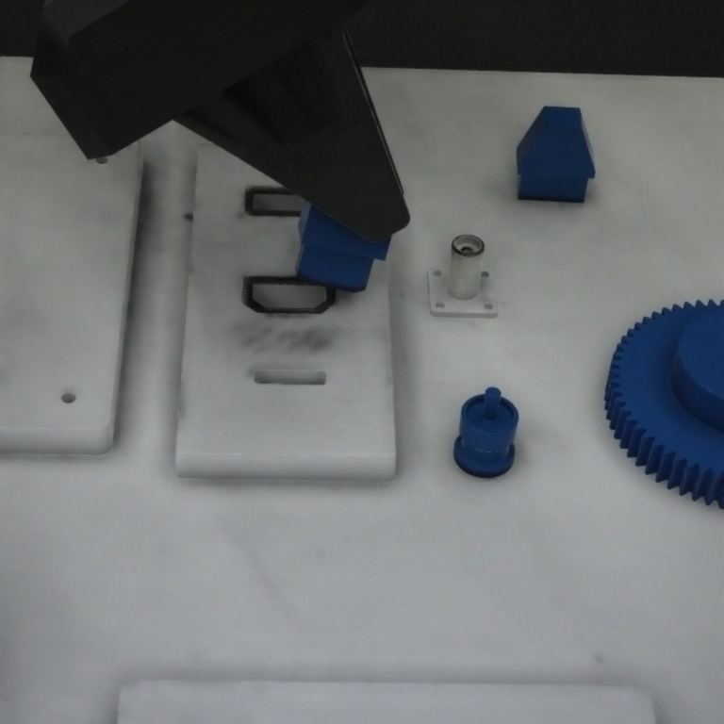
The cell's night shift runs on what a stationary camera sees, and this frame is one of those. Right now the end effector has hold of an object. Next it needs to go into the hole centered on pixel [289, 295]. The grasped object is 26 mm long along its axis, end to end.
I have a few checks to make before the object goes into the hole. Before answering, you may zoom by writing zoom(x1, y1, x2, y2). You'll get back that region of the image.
zoom(220, 130, 500, 410)
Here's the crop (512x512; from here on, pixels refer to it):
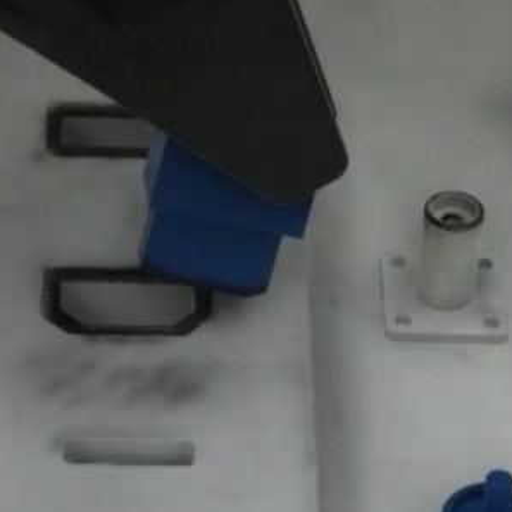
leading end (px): (202, 276)
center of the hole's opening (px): (127, 303)
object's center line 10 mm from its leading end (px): (221, 209)
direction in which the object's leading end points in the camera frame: [-0.25, 0.87, 0.42]
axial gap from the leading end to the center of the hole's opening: 8 mm
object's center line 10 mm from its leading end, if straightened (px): (205, 220)
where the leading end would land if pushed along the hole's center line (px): (200, 319)
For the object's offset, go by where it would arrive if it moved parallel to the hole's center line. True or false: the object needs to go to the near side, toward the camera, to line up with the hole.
False
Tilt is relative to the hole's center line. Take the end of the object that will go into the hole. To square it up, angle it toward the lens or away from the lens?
Away from the lens
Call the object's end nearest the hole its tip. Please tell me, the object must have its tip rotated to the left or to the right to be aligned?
To the right.
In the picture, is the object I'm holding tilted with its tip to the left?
Yes
